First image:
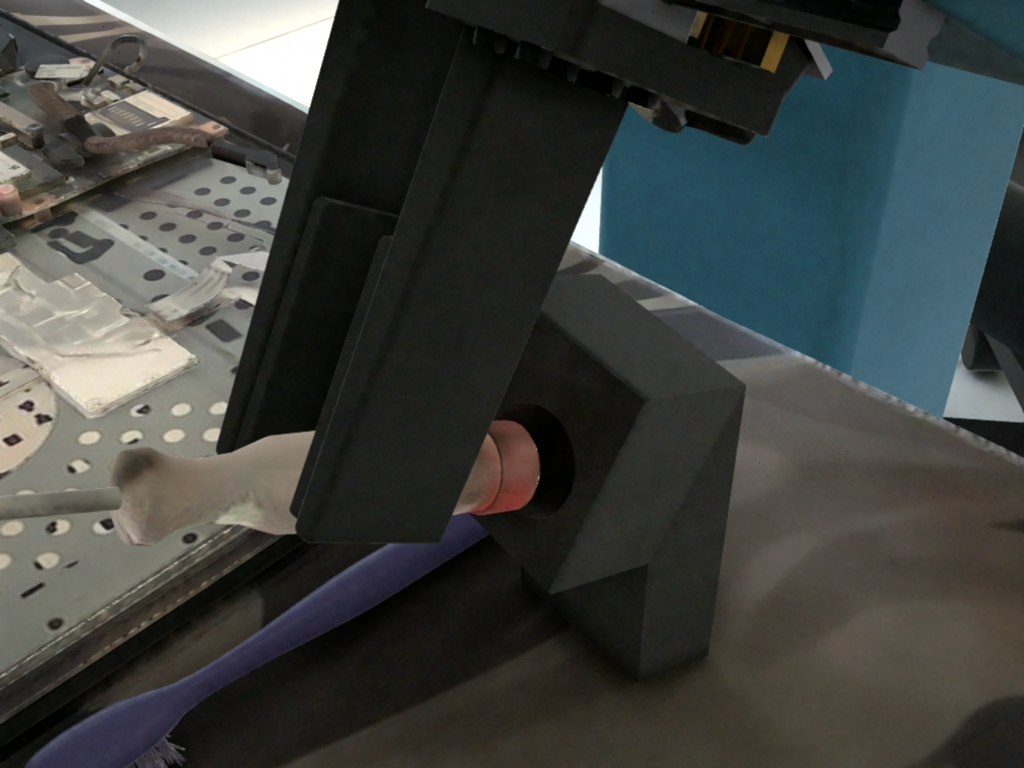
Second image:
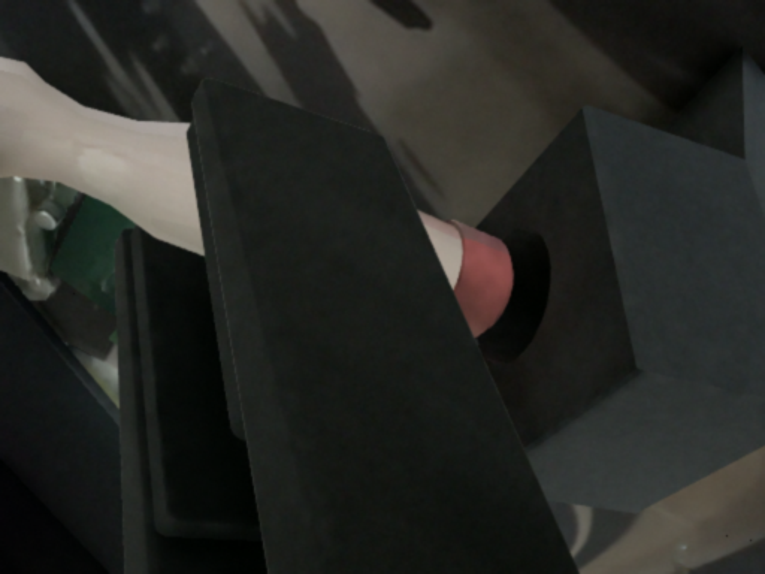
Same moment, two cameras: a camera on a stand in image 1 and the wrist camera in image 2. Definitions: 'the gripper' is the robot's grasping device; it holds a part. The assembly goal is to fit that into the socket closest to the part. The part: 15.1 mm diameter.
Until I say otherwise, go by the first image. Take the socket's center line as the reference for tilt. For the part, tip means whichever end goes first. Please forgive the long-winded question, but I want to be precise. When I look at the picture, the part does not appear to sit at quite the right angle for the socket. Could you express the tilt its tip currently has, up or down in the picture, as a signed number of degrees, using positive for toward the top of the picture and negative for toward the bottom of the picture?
-5°
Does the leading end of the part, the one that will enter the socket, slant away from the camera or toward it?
toward
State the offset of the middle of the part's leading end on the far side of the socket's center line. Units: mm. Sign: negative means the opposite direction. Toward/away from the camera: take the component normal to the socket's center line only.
-0.2
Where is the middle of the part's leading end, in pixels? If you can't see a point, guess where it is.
[515, 464]
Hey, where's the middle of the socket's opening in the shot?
[529, 460]
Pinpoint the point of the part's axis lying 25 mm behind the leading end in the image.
[392, 475]
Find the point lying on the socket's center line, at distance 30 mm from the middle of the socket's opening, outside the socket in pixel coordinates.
[397, 486]
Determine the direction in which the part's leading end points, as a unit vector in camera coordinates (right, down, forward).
[0.75, -0.02, 0.66]
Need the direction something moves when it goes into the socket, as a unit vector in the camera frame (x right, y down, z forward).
[0.68, -0.08, 0.73]
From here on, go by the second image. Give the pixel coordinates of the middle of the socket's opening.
[510, 295]
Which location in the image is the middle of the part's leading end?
[485, 291]
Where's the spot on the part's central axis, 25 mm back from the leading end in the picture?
[328, 235]
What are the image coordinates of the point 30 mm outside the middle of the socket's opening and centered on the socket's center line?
[310, 246]
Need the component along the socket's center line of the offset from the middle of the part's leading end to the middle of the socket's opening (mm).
3.8 mm
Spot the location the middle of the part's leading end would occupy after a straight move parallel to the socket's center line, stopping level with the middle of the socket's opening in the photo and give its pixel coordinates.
[509, 296]
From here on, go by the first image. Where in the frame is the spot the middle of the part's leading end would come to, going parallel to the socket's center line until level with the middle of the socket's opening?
[531, 461]
